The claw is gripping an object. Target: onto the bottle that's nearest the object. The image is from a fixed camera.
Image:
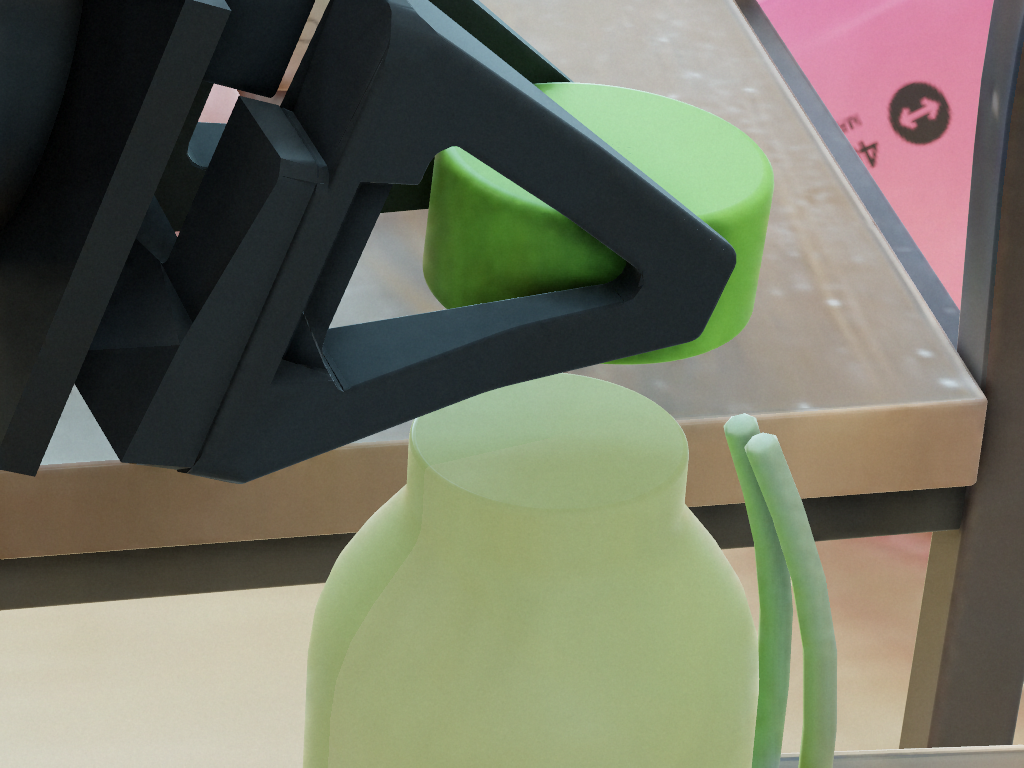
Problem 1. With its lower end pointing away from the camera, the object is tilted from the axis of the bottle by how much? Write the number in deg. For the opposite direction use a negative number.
-1
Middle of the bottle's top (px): x=549, y=437
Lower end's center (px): x=587, y=286

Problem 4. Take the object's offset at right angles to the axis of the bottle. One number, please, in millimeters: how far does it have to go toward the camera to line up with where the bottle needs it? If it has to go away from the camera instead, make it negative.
+2.3 mm

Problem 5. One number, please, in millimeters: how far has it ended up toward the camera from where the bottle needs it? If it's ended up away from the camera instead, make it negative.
-2.3 mm
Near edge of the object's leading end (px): x=583, y=364
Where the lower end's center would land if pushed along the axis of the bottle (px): x=577, y=431
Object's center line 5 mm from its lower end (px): x=592, y=256
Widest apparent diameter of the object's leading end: 334 px
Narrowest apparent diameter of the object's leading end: 149 px
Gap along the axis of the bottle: 24.2 mm

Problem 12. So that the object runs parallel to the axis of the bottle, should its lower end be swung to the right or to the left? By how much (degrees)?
Right, 4 degrees

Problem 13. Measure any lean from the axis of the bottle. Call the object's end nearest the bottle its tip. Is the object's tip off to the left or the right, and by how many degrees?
The left, 4°
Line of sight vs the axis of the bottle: 60 degrees
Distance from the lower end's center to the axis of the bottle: 4.7 mm
